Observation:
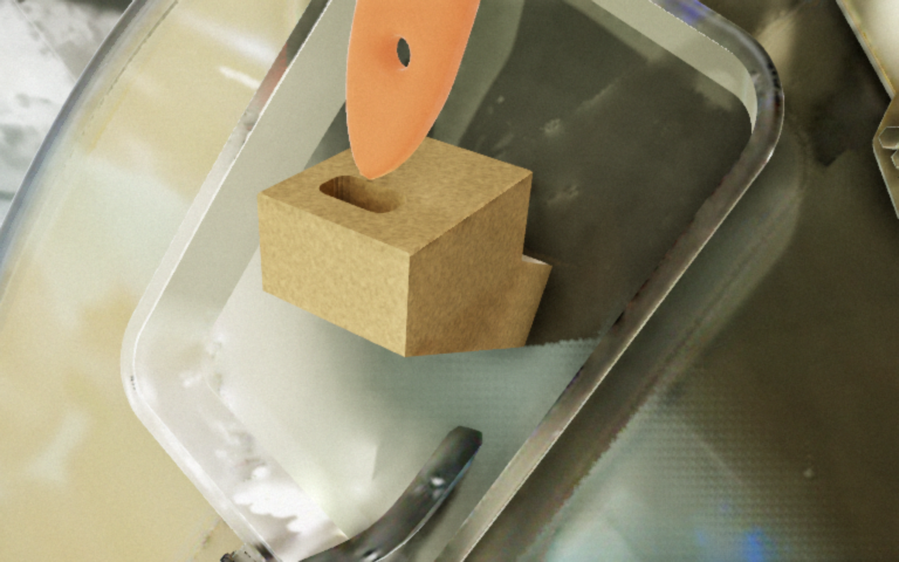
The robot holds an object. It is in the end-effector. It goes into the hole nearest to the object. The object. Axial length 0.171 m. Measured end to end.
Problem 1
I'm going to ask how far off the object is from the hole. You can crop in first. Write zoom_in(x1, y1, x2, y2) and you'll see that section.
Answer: zoom_in(200, 0, 530, 330)
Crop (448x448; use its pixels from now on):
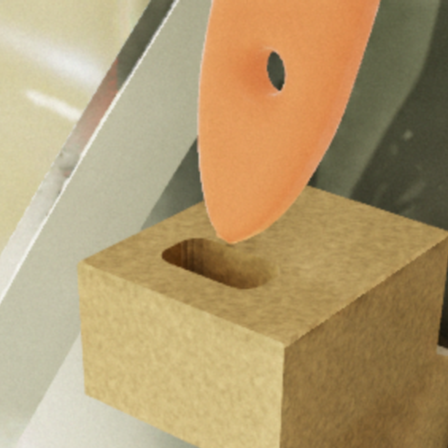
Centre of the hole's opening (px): [220, 262]
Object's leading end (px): [233, 238]
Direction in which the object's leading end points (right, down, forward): [-0.27, 0.83, 0.49]
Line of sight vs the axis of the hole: 63°
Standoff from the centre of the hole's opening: 3 mm
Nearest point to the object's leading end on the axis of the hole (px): [220, 246]
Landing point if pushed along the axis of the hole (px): [233, 253]

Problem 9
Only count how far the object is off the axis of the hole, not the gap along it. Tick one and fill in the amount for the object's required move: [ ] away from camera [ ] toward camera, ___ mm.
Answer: Toward camera, 3 mm

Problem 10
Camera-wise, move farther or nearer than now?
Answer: Nearer

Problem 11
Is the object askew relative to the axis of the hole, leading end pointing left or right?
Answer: Left

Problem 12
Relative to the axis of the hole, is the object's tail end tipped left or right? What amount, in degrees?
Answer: Right, 12°

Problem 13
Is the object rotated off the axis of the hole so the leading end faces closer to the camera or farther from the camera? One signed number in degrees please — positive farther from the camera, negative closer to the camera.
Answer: -1
